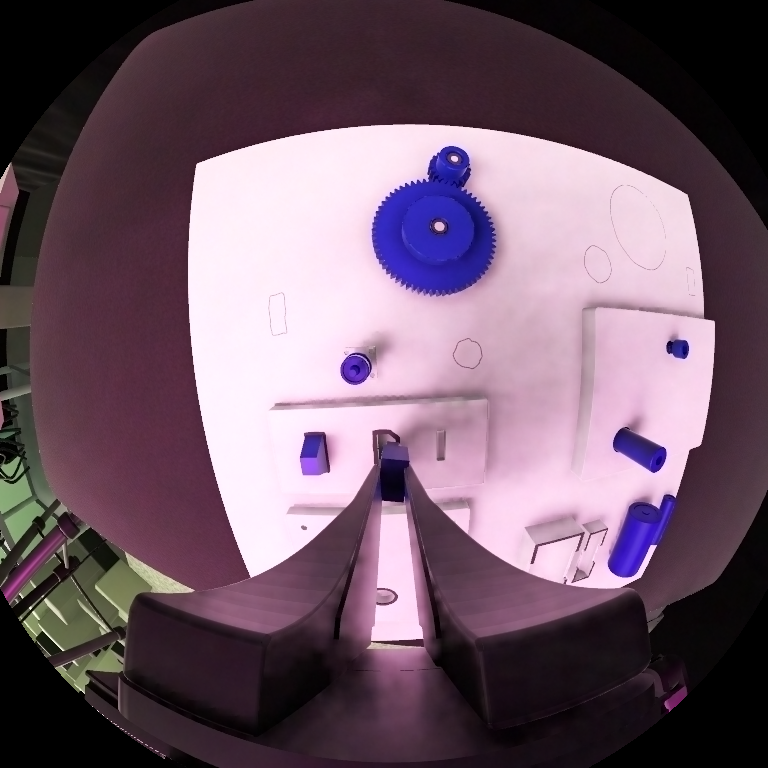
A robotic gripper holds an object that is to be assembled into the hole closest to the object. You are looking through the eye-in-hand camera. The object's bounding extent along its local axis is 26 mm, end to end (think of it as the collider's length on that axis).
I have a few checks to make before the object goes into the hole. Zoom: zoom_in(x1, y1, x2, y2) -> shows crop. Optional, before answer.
zoom_in(330, 410, 430, 510)
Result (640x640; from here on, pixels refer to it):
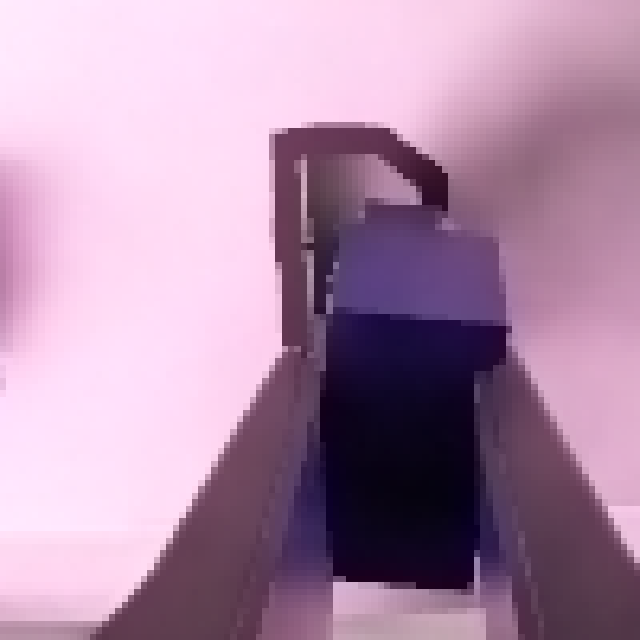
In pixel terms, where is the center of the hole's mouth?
(364, 258)
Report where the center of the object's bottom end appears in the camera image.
(403, 300)
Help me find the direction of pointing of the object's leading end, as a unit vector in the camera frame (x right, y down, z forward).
[0.03, -0.17, 0.98]
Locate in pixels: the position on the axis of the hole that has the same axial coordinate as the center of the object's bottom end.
(364, 275)
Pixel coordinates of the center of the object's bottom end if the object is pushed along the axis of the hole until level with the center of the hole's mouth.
(402, 282)
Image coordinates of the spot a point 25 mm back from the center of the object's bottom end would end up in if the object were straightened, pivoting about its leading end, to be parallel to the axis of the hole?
(410, 450)
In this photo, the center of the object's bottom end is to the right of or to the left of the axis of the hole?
right
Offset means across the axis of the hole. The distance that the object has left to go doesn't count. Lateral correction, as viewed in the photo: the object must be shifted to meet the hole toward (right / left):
Left
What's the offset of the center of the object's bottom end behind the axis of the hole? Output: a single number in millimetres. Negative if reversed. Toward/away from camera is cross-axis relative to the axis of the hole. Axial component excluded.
2
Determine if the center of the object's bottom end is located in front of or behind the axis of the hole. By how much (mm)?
behind, 2 mm
